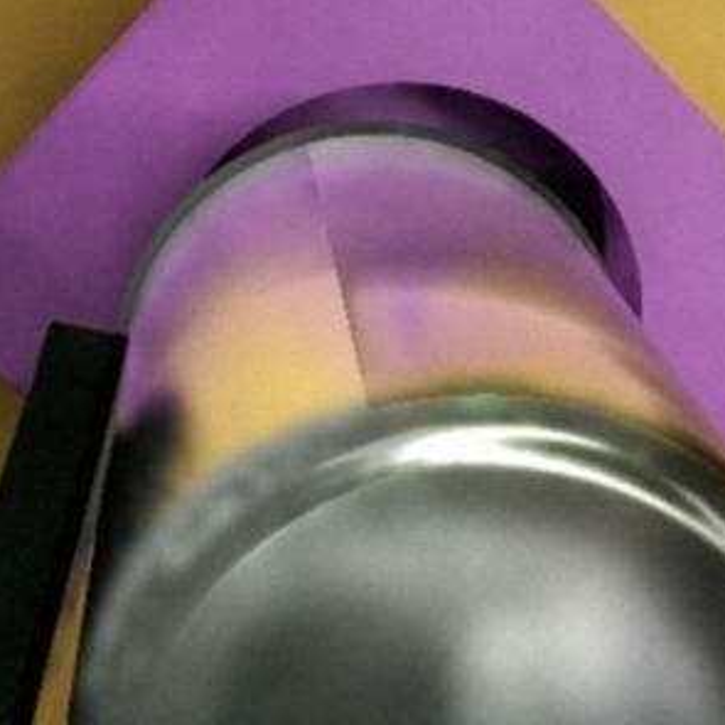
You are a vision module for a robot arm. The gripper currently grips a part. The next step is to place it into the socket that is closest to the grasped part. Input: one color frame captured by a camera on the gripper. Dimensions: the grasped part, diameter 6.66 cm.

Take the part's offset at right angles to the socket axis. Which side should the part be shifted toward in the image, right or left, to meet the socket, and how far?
Right, 3.7 mm

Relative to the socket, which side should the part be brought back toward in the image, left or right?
Right

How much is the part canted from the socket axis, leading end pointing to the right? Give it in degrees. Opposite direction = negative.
-5

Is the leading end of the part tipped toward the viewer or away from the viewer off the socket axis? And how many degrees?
6 degrees away

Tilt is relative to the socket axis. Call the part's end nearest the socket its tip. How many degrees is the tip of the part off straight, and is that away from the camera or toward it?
6°, away from the camera

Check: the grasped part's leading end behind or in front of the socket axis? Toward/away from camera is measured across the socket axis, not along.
behind
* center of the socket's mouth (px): [399, 321]
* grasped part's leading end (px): [371, 376]
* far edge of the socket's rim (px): [395, 534]
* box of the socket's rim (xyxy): [161, 82, 642, 533]
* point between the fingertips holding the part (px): [427, 432]
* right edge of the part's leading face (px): [623, 374]
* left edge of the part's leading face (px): [113, 378]
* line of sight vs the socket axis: 21 degrees
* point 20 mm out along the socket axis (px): [400, 376]
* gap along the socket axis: 15.2 mm
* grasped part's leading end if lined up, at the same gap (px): [400, 362]
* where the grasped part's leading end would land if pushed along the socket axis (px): [372, 334]
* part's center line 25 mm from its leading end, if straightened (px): [367, 463]
